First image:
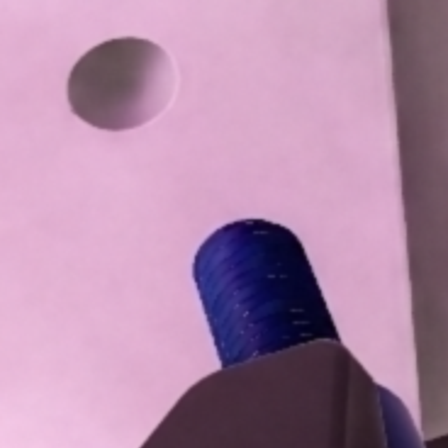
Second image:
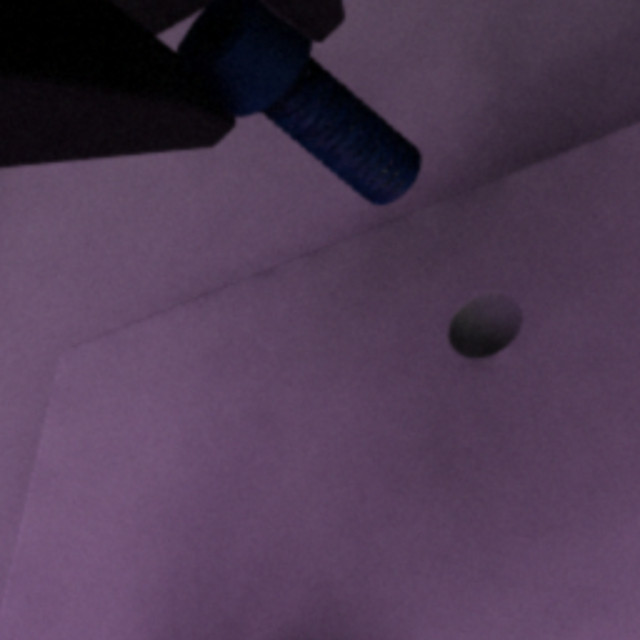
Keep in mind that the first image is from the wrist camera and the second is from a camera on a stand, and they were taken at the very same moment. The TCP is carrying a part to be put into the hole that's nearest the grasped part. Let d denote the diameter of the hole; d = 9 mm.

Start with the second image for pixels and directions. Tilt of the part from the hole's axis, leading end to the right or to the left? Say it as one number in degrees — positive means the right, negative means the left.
7

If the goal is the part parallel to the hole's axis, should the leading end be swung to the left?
yes

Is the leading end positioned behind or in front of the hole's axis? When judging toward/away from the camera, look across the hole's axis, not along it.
behind

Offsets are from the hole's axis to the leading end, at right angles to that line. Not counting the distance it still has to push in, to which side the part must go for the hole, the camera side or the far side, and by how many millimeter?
To the camera side, 3.3 mm.

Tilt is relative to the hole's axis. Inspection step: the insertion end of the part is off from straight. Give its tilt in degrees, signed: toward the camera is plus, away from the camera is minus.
2°

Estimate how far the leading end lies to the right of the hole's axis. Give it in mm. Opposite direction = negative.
3.7
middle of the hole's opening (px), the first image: [123, 86]
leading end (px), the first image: [248, 261]
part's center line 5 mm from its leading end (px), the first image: [262, 302]
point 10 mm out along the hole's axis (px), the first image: [149, 160]
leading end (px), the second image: [392, 174]
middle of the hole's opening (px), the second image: [484, 323]
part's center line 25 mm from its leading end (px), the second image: [236, 46]
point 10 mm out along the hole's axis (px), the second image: [437, 272]
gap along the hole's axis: 21.8 mm
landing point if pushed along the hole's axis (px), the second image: [494, 288]
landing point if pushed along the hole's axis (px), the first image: [181, 88]
